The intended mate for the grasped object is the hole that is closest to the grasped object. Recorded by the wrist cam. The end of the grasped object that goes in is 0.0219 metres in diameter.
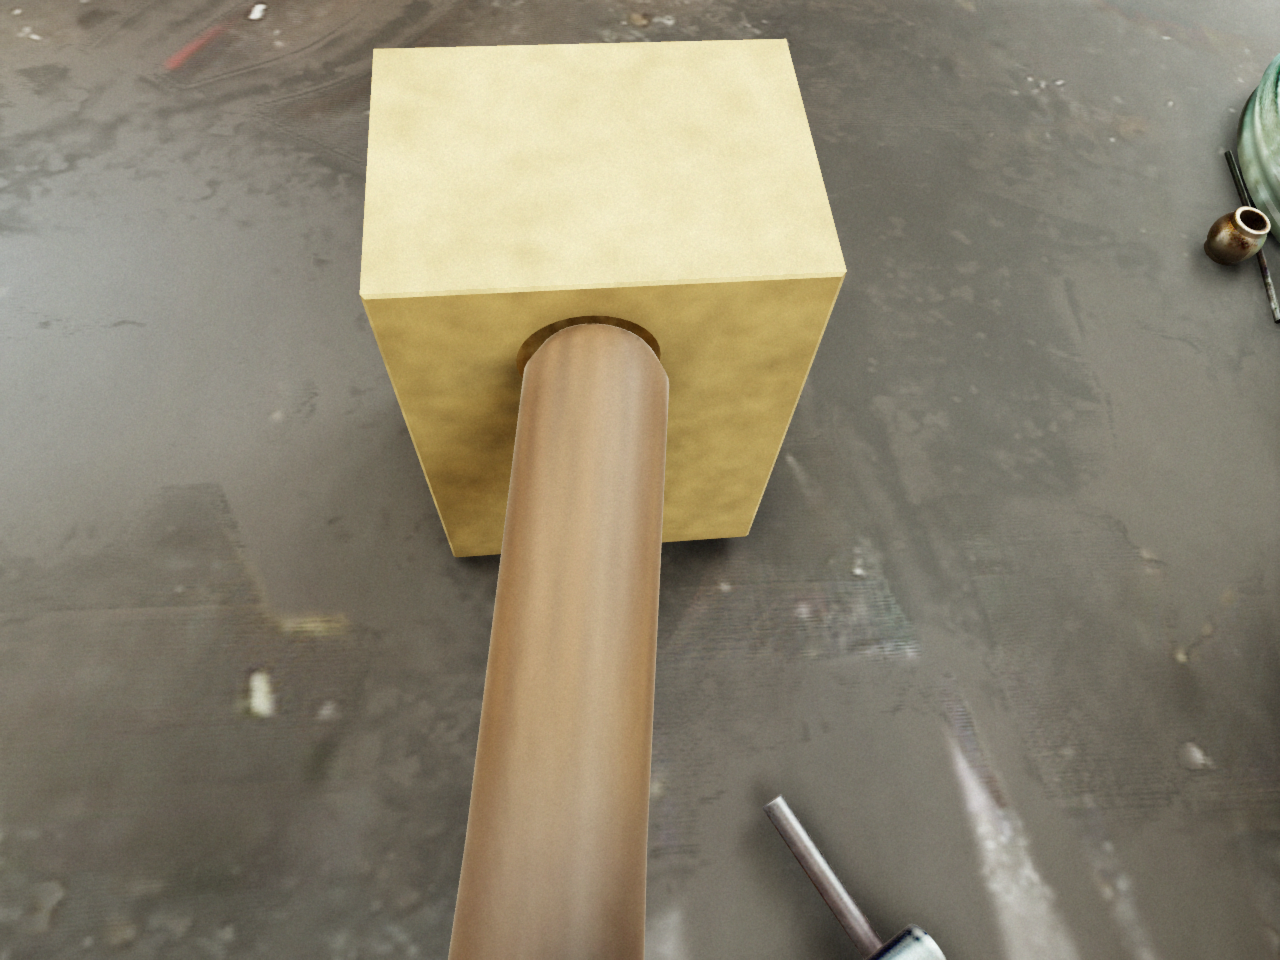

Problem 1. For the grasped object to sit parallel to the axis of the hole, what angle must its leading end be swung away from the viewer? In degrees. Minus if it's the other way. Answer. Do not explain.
-1

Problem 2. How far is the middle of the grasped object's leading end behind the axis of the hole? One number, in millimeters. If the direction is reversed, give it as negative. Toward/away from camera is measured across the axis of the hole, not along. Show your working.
Leading end at (598, 356), hole at (588, 360)
Gap along the axis ≈ 2.1 mm
Pushed straight in, it lands at (597, 345)
Its miss has a component of 14.7 px toward the viewer
Scale that way ≈ 3.74 px/mm
Offset = 14.7 / 3.74 = 3.9 mm
Final answer: -3.9

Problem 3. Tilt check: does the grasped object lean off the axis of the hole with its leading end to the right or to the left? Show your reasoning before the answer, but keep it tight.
Leading end at (598, 356)
50 mm back along its center line: (570, 676)
If it were straight, that would be at (628, 677)
The difference has a component of 58.0 px to the left
At about 7.87 px/mm, that's 58.0 / 7.87 = 7.4 mm
Its tail end leans asin(7.4 / 50) = 9° that way, so its leading end points to the right
Final answer: Right

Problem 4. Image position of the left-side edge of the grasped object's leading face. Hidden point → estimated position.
(538, 354)

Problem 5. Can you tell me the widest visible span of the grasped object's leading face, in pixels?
120 px

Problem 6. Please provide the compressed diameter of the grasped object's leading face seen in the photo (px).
72 px

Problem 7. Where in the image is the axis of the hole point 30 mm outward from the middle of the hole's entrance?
(604, 533)

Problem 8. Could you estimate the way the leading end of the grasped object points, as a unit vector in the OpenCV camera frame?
[0.05, -0.88, 0.48]

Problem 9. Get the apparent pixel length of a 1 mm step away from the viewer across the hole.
3.7
